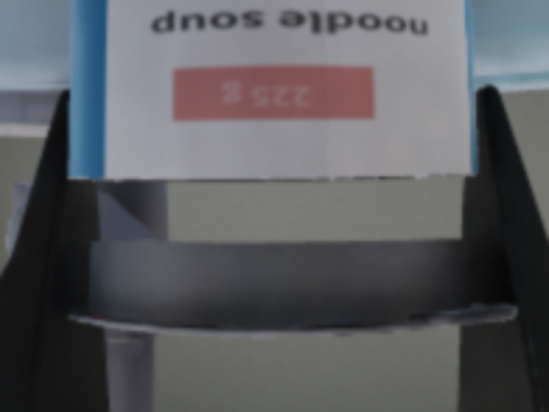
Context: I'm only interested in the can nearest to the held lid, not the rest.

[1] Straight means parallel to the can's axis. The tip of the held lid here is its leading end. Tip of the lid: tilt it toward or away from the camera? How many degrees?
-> Toward, 5°
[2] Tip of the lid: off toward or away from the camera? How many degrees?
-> Away, 5°
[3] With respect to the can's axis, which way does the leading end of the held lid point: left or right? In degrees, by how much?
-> 0°
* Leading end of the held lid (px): (279, 245)
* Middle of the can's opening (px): (273, 180)
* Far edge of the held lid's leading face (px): (279, 248)
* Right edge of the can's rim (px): (467, 174)
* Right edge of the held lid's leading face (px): (464, 239)
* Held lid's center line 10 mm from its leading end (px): (280, 307)
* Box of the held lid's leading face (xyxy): [91, 237, 466, 248]
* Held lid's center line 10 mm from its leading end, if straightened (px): (280, 306)
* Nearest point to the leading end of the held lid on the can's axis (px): (274, 247)
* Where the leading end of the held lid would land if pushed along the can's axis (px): (278, 180)
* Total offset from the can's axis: 5 mm
